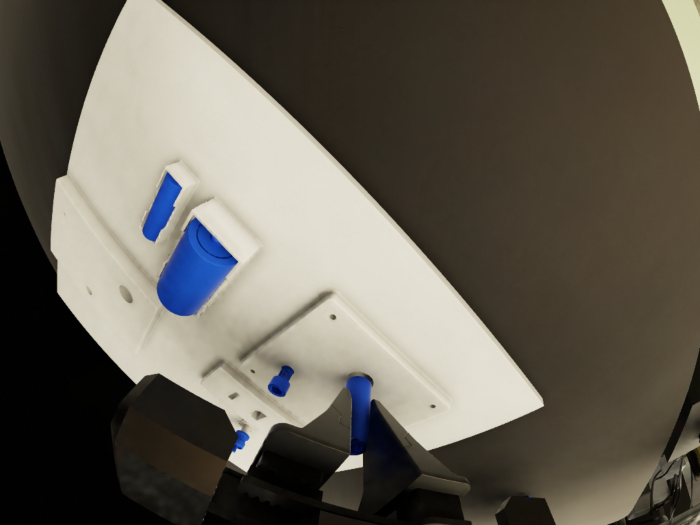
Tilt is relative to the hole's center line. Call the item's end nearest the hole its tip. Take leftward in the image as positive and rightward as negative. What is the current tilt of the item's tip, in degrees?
7°
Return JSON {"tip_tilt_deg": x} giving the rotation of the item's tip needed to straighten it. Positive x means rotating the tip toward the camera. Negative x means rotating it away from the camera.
{"tip_tilt_deg": 8}
